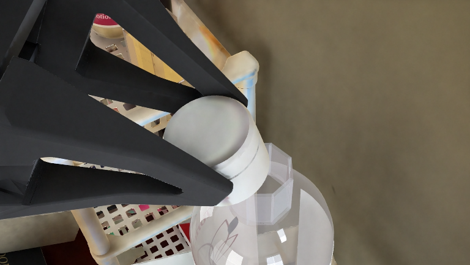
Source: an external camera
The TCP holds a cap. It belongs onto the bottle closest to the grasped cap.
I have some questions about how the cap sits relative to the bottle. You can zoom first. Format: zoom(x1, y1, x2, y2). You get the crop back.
zoom(100, 5, 360, 265)
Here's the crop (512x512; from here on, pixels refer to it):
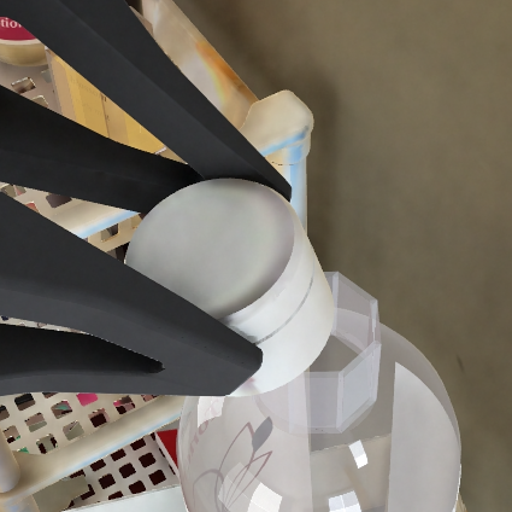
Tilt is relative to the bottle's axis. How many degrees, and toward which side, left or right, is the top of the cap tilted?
13 degrees, left
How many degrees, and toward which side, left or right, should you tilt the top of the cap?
13 degrees, right
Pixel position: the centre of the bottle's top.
[313, 322]
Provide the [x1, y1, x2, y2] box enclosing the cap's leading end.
[167, 248, 334, 396]
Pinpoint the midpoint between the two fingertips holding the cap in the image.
[263, 289]
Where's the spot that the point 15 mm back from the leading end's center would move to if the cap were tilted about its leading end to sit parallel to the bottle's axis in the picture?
[246, 269]
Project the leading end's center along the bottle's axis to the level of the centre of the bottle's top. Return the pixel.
[250, 340]
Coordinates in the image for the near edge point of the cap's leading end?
[249, 395]
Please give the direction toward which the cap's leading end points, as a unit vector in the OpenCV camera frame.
[0.25, 0.58, 0.78]
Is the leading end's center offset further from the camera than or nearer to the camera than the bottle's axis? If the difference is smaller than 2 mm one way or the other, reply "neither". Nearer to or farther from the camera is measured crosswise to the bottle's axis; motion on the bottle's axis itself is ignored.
Nearer
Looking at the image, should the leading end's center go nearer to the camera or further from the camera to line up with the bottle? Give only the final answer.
Further
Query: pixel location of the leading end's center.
[249, 319]
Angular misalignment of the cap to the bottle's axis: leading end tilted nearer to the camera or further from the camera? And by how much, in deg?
3° further
